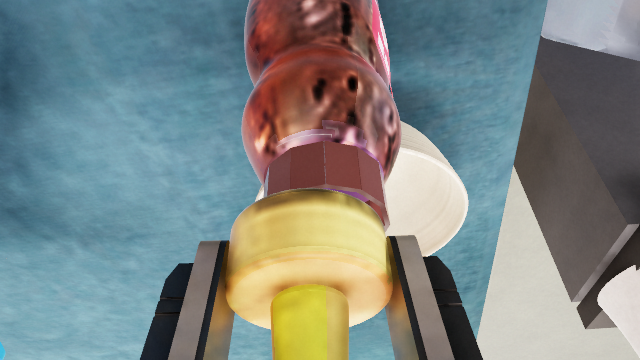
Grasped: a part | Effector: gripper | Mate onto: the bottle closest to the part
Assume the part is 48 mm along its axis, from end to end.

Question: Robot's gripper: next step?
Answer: Move the part 4.9 mm to the right. Then push it straight on.
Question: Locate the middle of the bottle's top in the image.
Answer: (325, 226)
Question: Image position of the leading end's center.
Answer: (308, 234)
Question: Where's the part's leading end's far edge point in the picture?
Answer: (310, 273)
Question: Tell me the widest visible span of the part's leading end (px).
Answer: 152 px
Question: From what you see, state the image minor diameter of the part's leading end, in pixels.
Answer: 88 px
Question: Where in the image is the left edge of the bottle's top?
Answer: (261, 228)
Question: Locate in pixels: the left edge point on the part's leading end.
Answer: (232, 237)
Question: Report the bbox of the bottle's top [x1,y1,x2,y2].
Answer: [262, 185, 389, 259]
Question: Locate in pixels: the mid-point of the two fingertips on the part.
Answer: (309, 277)
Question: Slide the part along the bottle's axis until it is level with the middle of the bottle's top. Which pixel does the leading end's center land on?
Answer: (307, 226)
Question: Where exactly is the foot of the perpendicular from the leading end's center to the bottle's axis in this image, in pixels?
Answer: (326, 234)
